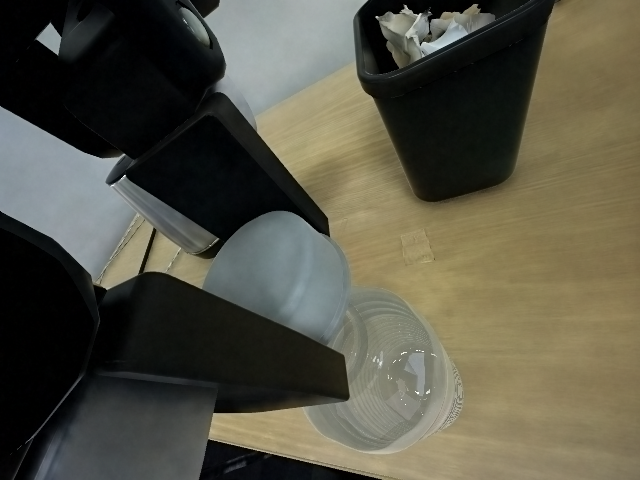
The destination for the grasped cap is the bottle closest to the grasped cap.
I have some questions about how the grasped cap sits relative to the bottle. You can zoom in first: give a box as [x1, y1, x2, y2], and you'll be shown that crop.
[240, 130, 550, 440]
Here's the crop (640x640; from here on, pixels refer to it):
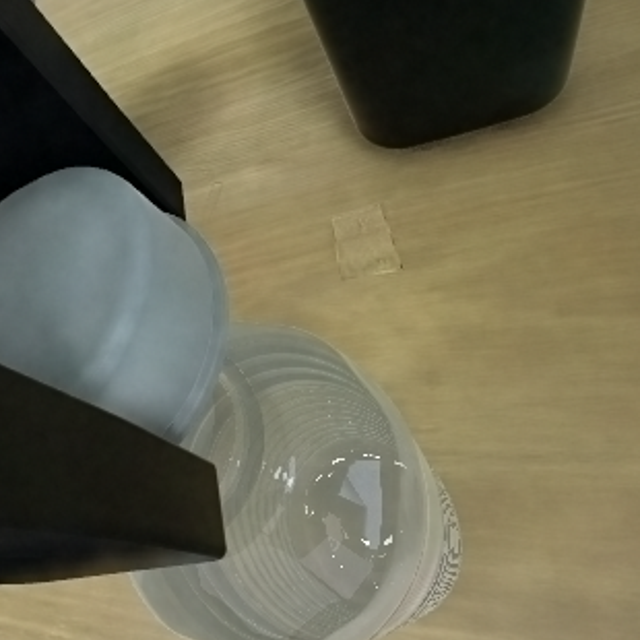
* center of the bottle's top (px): (158, 431)
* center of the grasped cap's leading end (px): (102, 337)
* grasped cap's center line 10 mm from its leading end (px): (33, 300)
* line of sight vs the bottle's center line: 32 deg
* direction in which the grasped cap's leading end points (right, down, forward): [0.53, 0.49, 0.69]
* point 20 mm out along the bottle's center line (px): (79, 397)
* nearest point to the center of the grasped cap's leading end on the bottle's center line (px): (19, 371)
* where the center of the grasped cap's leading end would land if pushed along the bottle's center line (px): (222, 410)
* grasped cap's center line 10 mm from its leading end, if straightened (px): (38, 299)
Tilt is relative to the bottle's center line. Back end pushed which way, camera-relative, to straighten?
Toward the camera.
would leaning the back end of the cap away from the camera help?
no
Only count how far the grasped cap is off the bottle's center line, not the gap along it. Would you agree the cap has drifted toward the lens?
Yes
